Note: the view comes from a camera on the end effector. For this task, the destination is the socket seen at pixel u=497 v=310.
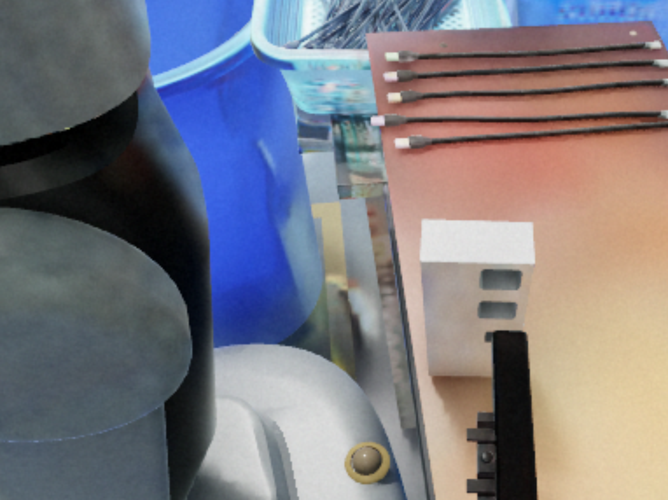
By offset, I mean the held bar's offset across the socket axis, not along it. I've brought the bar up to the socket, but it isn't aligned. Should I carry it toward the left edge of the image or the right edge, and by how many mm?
The left edge, 5.2 mm
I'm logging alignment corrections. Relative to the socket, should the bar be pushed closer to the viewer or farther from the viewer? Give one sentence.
It should be pushed farther from the viewer.
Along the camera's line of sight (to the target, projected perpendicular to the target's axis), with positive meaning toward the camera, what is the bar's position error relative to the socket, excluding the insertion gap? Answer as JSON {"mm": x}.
{"mm": 10.8}
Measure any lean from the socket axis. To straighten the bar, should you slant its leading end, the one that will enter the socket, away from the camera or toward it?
toward
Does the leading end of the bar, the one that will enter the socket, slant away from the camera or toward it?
away
